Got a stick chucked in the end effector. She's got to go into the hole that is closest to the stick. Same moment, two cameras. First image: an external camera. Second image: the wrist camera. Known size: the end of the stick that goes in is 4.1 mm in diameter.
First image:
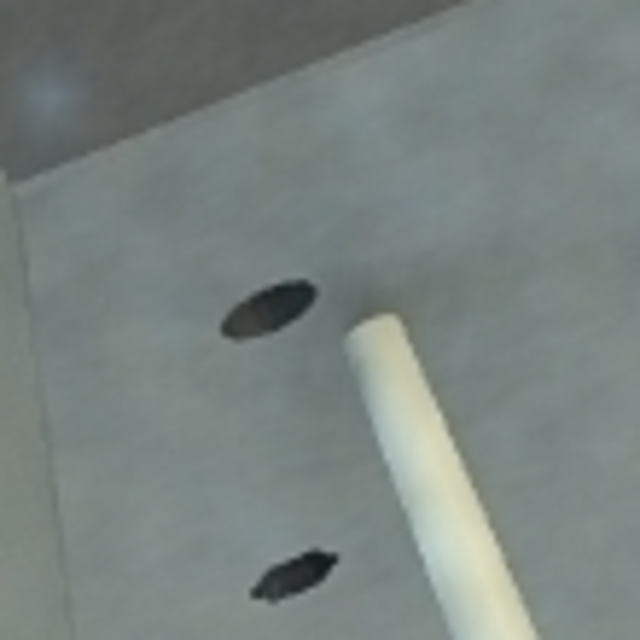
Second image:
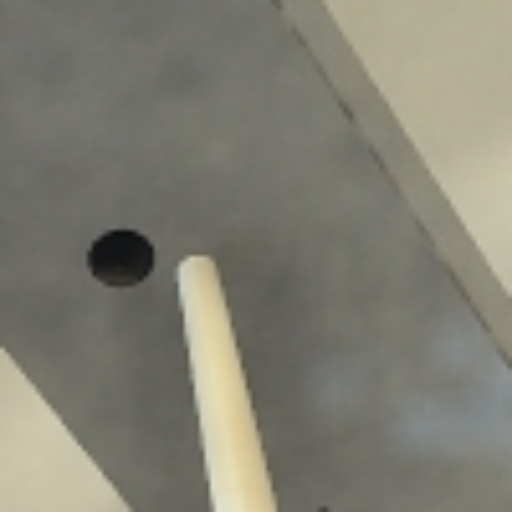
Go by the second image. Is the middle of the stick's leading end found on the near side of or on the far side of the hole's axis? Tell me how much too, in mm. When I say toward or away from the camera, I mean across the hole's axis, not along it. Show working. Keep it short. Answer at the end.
The second image: leading end at (196, 268), hole at (121, 258)
The first image: leading end at (368, 324), hole at (268, 310)
Let g be the gap along the axis, d the offset away from the second image's camera, and s the offset to the right in the second image
s ≈ 6.1 mm
In the second image it looks 1.6 mm out along the axis: 0.51 g + 0.86 d - 0.03 s = 1.6
In the first image it looks 3.0 mm out along the axis: 0.91 g + 0.34 d + 0.22 s = 3.0
Solving: g = 1.3 mm, d = 1.3 mm
Answer: 1.3 mm to the far side
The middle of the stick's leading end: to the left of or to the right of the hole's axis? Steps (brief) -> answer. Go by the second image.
Leading end at (196, 268), hole at (121, 258)
Gap along the axis ≈ 1.4 mm
Pushed straight in, it lands at (194, 259)
Its miss has a component of 72.2 px right
Scale that way ≈ 11.81 px/mm
Offset = 72.2 / 11.81 = 6.1 mm
Answer: right
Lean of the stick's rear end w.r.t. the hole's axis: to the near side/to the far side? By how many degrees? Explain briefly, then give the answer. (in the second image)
If it were straight, the stick would be seen about 31° from end-on
It's seen about 39° from end-on
Its rear end leans 39 - 31 = 8° to the far side, so its leading end points to the near side
Answer: 8° to the far side
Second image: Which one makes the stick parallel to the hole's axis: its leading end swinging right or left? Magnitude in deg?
1° right
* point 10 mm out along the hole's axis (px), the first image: (342, 464)
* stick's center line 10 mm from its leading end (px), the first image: (434, 489)
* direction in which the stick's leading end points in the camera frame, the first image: [-0.36, -0.89, 0.27]
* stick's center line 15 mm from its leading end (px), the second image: (219, 384)
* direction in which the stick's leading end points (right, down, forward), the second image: [-0.16, -0.61, 0.77]
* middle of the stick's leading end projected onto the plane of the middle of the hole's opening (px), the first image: (358, 303)
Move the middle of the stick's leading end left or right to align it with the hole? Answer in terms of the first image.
left
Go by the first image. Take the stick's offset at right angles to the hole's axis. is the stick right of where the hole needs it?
yes
